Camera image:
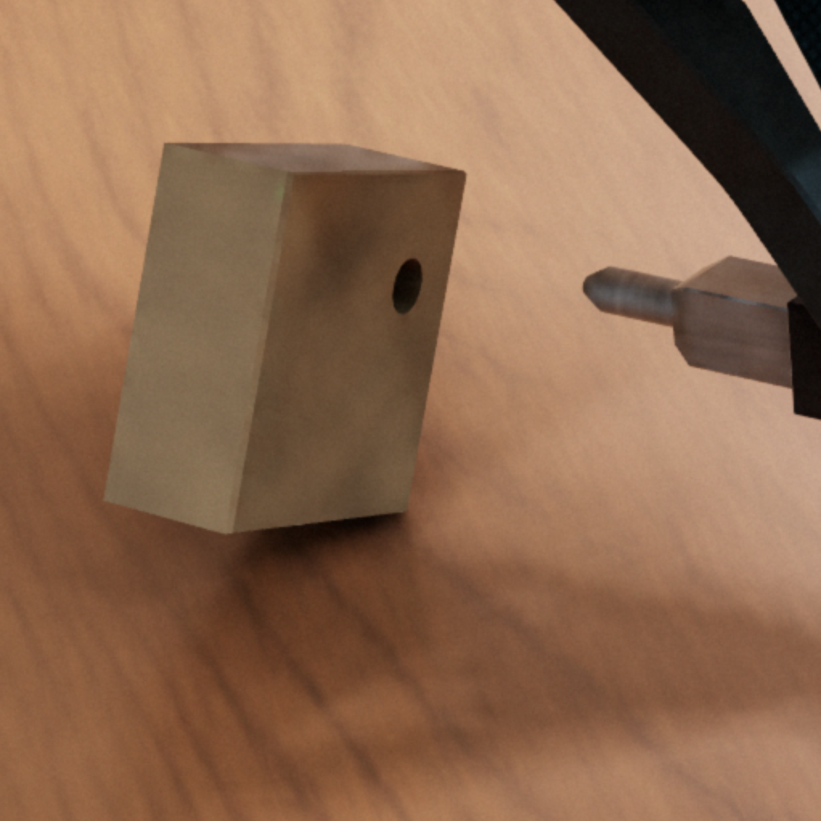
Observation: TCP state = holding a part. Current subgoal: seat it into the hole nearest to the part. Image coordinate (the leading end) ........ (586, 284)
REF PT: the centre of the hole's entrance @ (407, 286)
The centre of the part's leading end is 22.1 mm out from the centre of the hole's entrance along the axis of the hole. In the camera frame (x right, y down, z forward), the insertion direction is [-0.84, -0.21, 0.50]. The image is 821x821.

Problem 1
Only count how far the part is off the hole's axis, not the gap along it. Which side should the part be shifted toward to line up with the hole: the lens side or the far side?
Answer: the lens side
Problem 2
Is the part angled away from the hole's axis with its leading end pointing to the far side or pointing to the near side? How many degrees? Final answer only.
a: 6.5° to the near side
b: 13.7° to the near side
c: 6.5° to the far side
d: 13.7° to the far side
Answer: c
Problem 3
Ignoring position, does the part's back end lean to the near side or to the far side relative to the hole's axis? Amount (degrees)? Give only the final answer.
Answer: Near side, 6.5°
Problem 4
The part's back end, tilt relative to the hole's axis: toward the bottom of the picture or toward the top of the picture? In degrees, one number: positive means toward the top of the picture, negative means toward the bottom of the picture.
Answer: +1.1
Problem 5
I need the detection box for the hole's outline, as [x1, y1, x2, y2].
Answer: [392, 257, 422, 314]
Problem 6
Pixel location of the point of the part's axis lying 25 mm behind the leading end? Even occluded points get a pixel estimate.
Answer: (769, 323)
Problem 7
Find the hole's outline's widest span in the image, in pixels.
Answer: 58 px
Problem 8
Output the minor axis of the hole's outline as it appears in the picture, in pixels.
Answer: 27 px
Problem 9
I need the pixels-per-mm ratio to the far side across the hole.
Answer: 4.0
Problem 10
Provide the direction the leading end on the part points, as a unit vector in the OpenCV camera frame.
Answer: [-0.78, -0.18, 0.59]
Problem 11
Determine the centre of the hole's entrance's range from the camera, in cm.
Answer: 58.9 cm
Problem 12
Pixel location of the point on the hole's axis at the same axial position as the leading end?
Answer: (571, 325)
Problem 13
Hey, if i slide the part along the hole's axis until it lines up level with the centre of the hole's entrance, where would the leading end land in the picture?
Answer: (422, 245)
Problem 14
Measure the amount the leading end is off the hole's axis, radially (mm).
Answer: 5.3 mm
